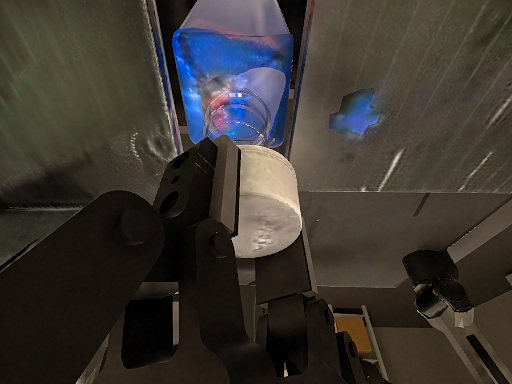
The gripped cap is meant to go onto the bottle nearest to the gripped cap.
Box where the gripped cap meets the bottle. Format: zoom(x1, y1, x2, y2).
zoom(100, 60, 330, 290)
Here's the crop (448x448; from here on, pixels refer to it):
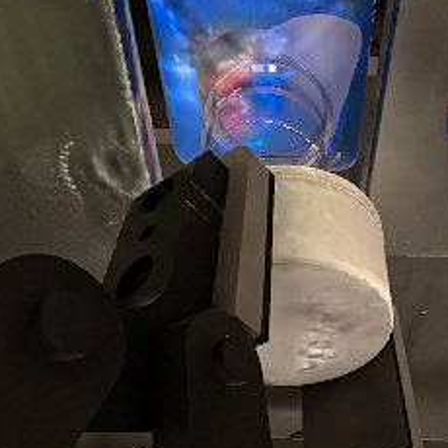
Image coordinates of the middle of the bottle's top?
x=265, y=175
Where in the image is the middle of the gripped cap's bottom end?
x=285, y=242
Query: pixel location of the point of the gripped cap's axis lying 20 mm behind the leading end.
x=286, y=319
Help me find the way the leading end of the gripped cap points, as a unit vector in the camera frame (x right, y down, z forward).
[-0.03, -0.73, 0.68]
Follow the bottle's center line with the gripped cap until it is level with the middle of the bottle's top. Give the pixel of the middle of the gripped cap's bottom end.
x=284, y=154
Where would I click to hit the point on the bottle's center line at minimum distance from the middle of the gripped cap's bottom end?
x=262, y=264
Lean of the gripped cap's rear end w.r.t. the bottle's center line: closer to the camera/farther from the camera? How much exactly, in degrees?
farther, 1°
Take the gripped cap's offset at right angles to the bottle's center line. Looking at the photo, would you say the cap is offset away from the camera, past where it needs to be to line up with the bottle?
No
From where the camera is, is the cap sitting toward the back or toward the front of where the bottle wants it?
front
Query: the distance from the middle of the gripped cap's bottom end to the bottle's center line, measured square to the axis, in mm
8.6 mm
